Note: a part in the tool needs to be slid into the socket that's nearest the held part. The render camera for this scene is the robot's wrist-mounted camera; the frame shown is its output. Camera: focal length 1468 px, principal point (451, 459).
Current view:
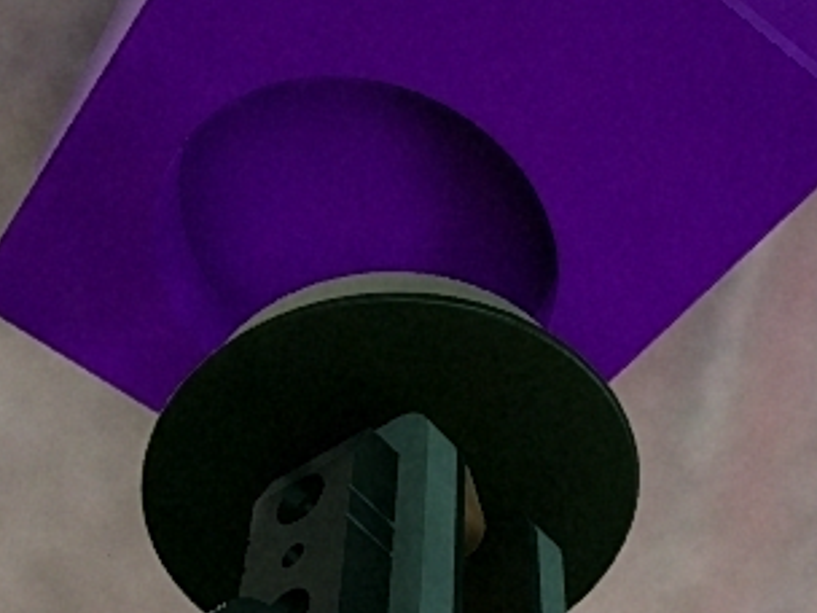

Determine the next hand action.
Swing the part's back end 11° to the left and 3° further from the camera, pivoting on its leading end. Move the part 0.0114 m to the left and 0.0033 m further from the camera. Then slide it straight in.
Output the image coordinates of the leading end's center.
(389, 435)
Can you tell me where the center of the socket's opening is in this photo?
(353, 267)
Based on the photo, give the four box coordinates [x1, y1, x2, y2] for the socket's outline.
[153, 76, 557, 428]
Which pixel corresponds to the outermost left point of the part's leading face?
(194, 399)
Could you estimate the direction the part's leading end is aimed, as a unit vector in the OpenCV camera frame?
[-0.07, -0.64, 0.77]
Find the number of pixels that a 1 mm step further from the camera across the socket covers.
5.6
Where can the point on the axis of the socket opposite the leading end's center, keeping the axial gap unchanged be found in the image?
(299, 428)
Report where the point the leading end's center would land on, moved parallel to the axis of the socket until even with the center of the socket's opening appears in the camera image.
(432, 272)
